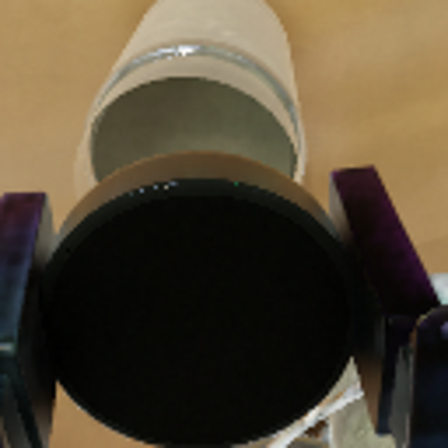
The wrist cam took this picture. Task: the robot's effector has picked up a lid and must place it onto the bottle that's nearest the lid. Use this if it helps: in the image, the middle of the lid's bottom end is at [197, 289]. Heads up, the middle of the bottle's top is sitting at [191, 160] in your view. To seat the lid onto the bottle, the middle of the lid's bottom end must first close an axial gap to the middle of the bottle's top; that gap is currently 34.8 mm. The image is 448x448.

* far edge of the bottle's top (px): [178, 247]
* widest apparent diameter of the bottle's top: 198 px
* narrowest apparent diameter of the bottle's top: 181 px
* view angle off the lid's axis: 28°
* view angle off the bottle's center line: 22°
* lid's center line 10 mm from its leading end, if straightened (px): [193, 324]
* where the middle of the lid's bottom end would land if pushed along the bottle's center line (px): [209, 196]
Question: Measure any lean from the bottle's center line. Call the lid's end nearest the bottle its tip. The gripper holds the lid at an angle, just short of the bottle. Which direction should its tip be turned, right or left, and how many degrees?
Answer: Right, 4 degrees
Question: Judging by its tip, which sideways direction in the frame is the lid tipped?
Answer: Left
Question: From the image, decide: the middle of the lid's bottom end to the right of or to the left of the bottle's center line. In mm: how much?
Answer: right, 4 mm
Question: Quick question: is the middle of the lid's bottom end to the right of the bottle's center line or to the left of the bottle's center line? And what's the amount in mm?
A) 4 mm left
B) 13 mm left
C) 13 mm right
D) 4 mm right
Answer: D
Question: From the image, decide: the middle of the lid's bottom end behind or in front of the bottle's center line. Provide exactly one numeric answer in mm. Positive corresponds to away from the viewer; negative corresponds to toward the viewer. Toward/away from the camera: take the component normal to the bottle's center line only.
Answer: 7
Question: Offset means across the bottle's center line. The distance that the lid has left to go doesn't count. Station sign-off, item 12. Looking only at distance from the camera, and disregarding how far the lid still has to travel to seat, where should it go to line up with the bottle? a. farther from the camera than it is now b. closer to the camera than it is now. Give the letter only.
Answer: b
